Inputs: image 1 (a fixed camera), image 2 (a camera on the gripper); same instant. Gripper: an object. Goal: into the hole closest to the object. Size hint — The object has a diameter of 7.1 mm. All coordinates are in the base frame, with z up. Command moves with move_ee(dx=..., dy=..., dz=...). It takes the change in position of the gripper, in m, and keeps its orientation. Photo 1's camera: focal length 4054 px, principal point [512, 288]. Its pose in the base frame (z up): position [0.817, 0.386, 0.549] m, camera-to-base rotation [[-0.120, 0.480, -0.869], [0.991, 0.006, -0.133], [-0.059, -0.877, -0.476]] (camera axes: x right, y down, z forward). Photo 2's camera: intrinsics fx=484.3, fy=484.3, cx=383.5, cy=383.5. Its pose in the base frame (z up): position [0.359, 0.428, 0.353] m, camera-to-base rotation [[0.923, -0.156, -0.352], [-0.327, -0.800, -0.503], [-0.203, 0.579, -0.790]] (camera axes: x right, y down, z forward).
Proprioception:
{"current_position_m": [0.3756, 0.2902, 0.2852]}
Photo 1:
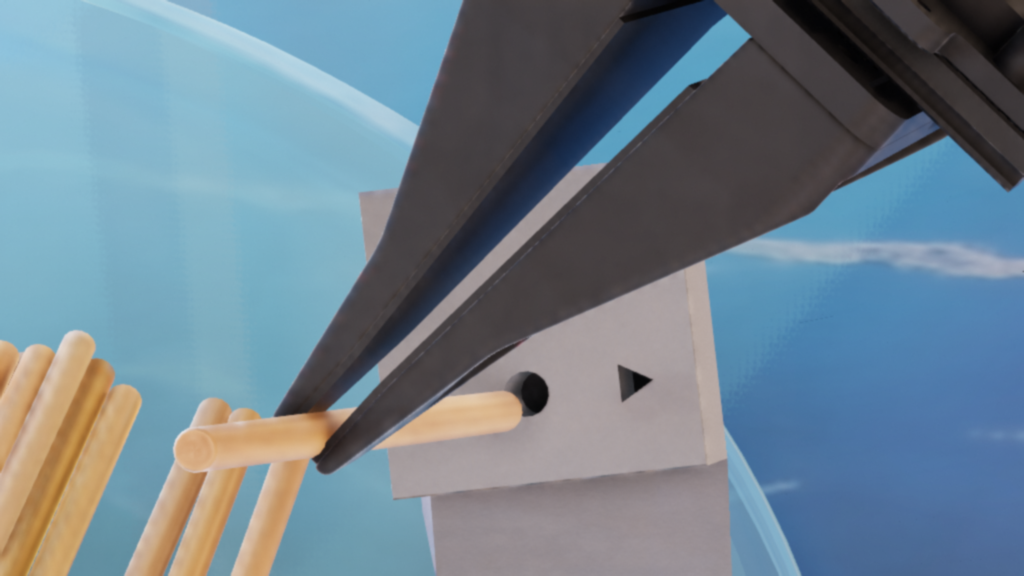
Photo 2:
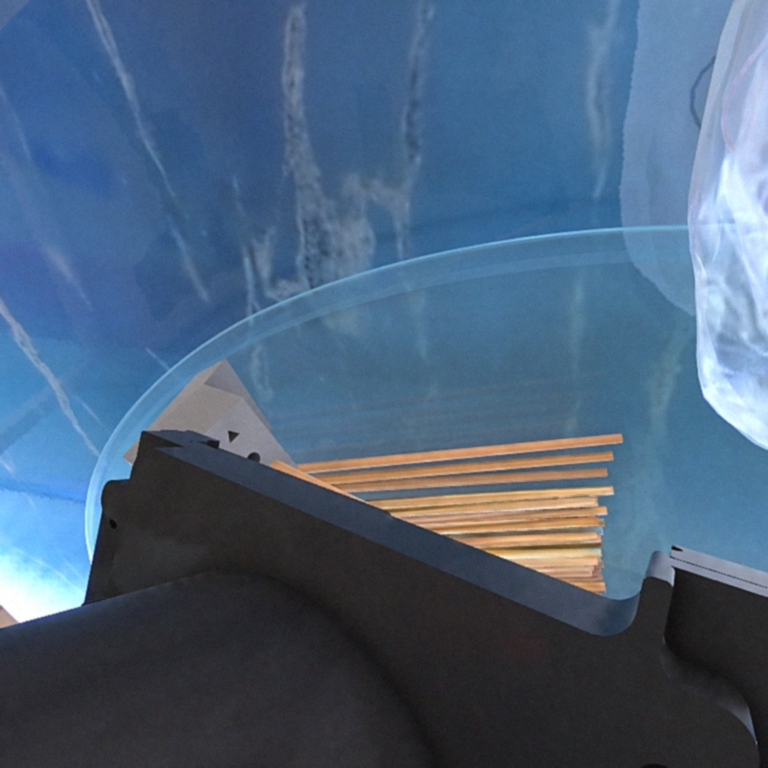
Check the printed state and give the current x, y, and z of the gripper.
[0.3756, 0.2902, 0.2852]
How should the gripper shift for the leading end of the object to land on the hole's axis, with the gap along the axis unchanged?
move_ee(dx=-0.0014, dy=0.0022, dz=0.0024)
